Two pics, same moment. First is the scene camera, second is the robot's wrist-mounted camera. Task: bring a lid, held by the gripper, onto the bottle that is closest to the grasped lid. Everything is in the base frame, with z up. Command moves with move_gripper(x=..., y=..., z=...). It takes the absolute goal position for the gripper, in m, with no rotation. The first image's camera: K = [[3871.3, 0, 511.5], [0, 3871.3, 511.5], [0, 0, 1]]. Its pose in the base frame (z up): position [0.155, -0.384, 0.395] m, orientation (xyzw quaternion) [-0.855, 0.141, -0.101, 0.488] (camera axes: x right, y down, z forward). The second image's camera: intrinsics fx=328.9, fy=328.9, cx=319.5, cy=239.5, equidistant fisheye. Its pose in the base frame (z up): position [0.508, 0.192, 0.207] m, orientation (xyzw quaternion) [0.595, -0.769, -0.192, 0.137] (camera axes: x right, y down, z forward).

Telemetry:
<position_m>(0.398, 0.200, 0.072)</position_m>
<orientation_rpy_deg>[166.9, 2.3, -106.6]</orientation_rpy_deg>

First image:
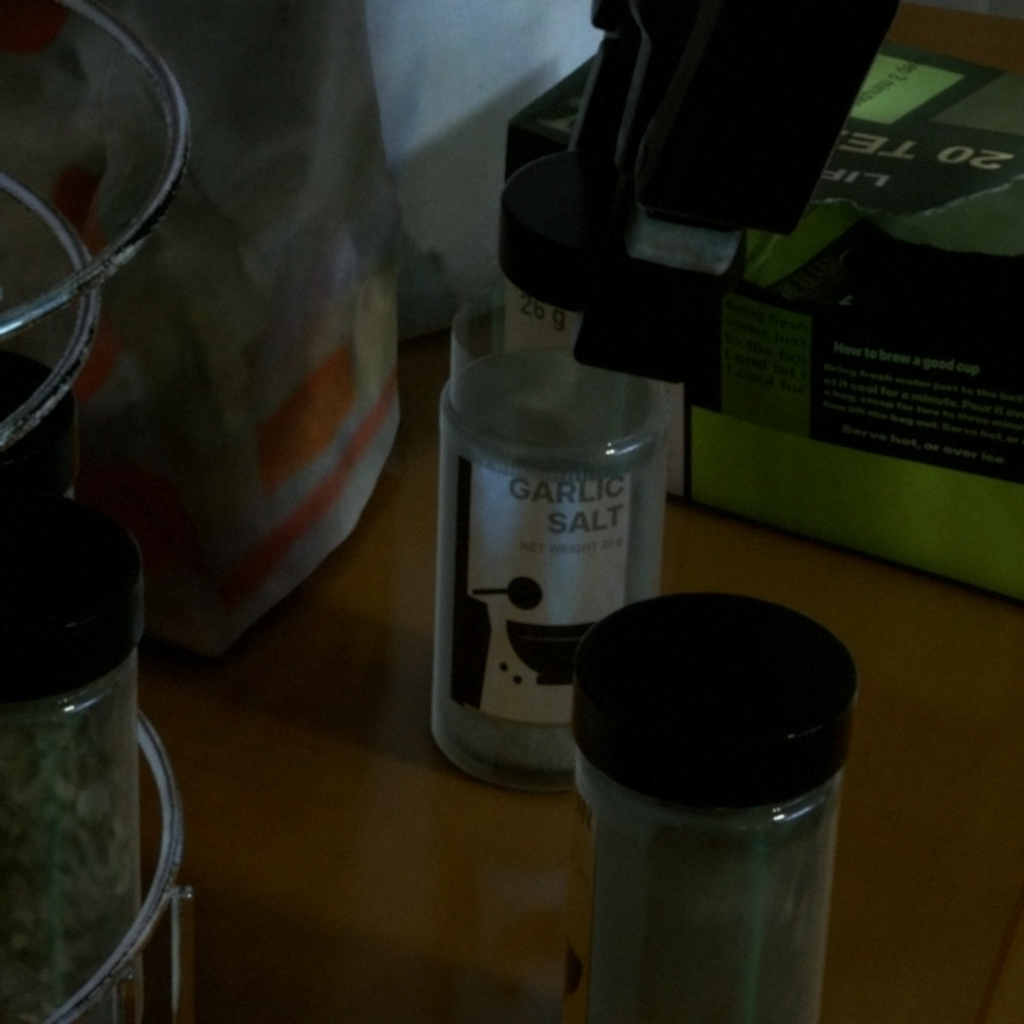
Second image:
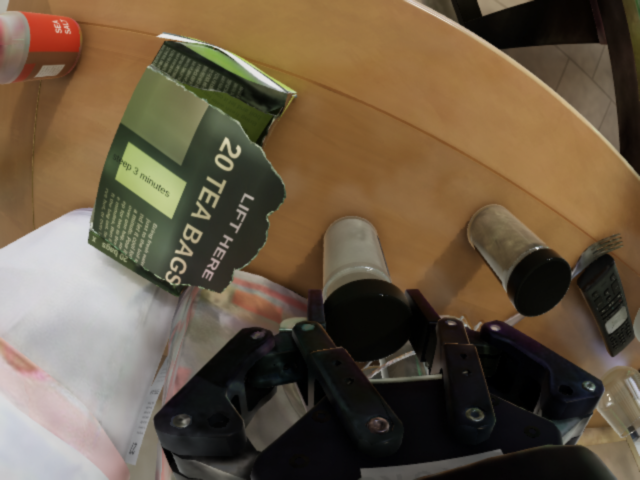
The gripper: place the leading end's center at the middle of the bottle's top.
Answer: move_gripper(x=0.388, y=0.203, z=0.044)

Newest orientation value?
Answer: [166.9, 2.3, -106.6]
